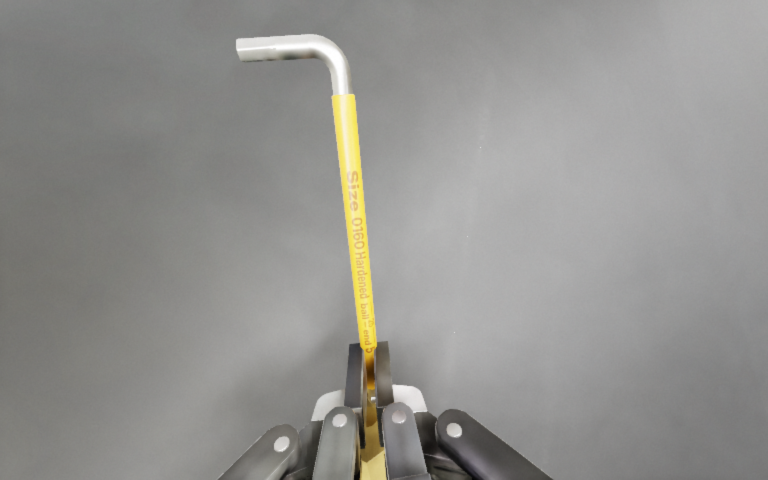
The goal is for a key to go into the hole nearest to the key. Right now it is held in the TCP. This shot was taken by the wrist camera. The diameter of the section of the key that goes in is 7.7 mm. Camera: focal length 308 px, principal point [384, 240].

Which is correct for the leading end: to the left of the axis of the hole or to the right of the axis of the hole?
Right
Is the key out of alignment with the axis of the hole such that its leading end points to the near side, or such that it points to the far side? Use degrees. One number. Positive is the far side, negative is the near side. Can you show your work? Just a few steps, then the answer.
Leading end at [374, 399]
50 mm back along its center line: [365, 319]
If it were straight, that would be at [357, 319]
The difference has a component of 1.9 px to the near side
At about 1.33 px/mm, that's 1.9 / 1.33 = 1.4 mm
Its back end leans asin(1.4 / 50) = 2° that way, so its leading end points to the far side
So: +2
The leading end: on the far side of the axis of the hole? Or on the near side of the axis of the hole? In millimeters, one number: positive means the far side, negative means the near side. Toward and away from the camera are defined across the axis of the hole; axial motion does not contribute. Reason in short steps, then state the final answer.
Leading end at [374, 399], hole at [367, 416]
Gap along the axis ≈ 1.2 mm
Pushed straight in, it lands at [374, 401]
Its miss has a component of 12.3 px to the far side
Scale that way ≈ 1.73 px/mm
Offset = 12.3 / 1.73 = 7.1 mm
So: +7.1
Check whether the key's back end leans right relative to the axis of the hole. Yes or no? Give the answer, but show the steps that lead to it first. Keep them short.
Leading end at [374, 399]
50 mm back along its center line: [365, 319]
If it were straight, that would be at [357, 319]
The difference has a component of 8.1 px right
At about 2.25 px/mm, that's 8.1 / 2.25 = 3.6 mm
Its back end leans asin(3.6 / 50) = 4° that way, so its leading end points left
So: Yes
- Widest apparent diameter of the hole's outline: 23 px
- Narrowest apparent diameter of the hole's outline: 19 px
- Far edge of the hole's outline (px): [365, 407]
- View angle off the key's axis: 40°
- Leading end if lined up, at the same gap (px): [366, 414]
